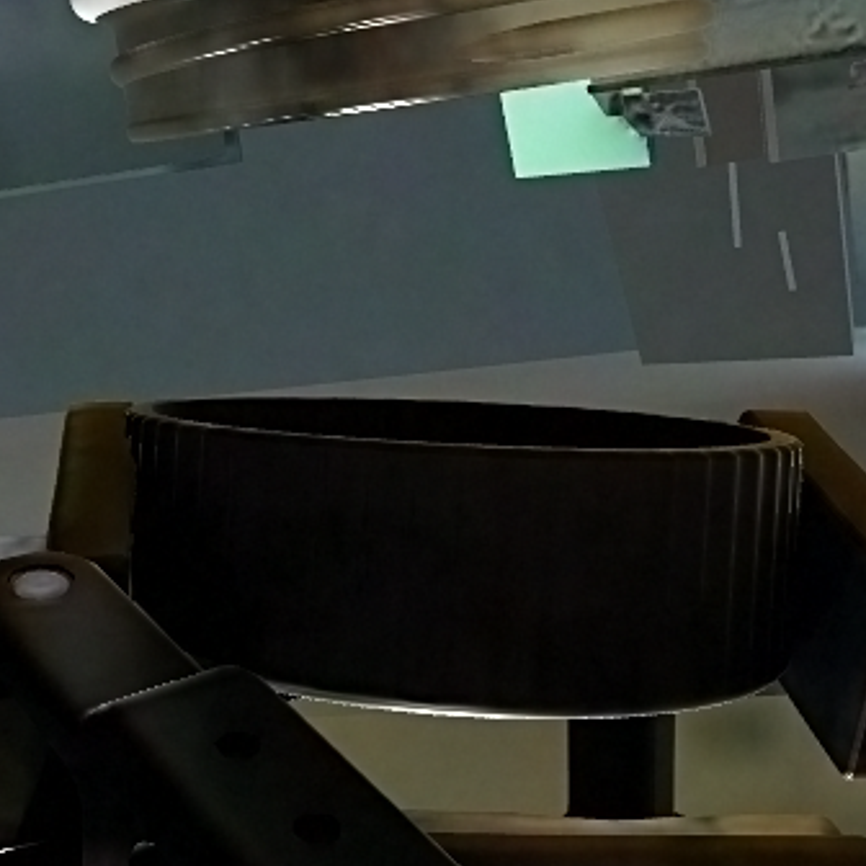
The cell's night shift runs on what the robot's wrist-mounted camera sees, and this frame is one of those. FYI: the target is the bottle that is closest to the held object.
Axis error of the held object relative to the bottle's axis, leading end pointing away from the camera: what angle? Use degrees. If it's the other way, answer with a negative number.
8
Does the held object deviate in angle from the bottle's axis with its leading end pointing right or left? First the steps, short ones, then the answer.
Leading end at (450, 417)
30 mm back along its center line: (437, 702)
If it were straight, that would be at (481, 689)
The difference has a component of 44.6 px left
At about 9.56 px/mm, that's 44.6 / 9.56 = 4.7 mm
Its rear end leans asin(4.7 / 30) = 9° that way, so its leading end points right
=> right
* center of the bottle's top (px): (410, 102)
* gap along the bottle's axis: 32.5 mm
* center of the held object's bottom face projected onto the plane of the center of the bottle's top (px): (415, 102)
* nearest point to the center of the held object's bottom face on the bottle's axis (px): (445, 412)
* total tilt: 12°
